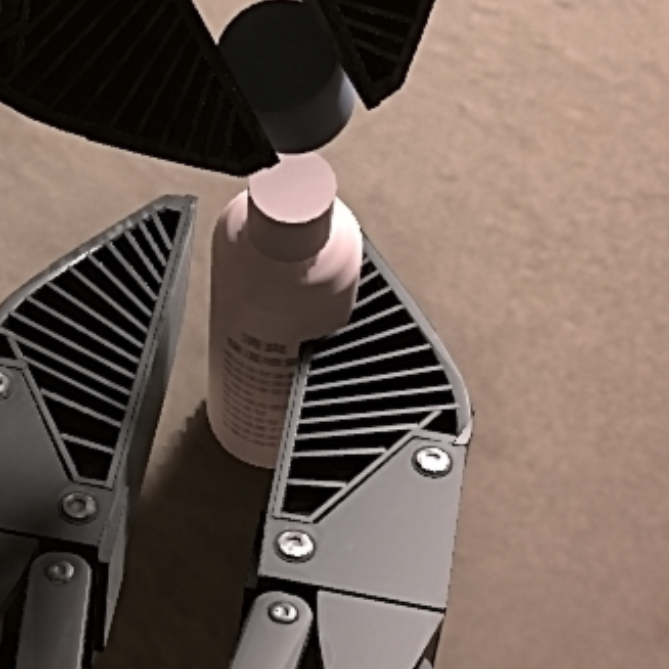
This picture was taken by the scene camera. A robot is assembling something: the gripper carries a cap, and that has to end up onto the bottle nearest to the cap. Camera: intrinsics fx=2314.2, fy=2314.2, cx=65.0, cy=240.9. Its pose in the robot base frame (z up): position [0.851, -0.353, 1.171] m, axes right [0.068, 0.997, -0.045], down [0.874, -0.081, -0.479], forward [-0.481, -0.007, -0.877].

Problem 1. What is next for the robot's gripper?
Tilt the cap's back end 13° right and 8° away from the camera, pivoting on its leading end. Move the cap 3.8 mm toward the camera. Then slide it straight on.
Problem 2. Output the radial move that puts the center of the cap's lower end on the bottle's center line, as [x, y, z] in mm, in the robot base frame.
[3.8, -0.5, 0.0]
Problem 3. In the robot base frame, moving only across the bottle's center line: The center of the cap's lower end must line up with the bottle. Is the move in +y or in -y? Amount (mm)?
-y, 0.5 mm
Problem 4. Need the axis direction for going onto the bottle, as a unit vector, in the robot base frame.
[0.00, 0.00, -1.00]
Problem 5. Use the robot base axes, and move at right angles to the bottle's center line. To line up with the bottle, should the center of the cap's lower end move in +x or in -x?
+x
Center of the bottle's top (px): [292, 184]
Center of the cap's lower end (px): [297, 102]
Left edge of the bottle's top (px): [248, 181]
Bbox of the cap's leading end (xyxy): [238, 48, 356, 157]
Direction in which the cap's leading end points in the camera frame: [0.27, 0.36, 0.89]
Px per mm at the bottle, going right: 7.7
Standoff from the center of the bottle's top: 14.1 mm
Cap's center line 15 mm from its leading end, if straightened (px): [302, 36]
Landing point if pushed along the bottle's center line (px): [292, 159]
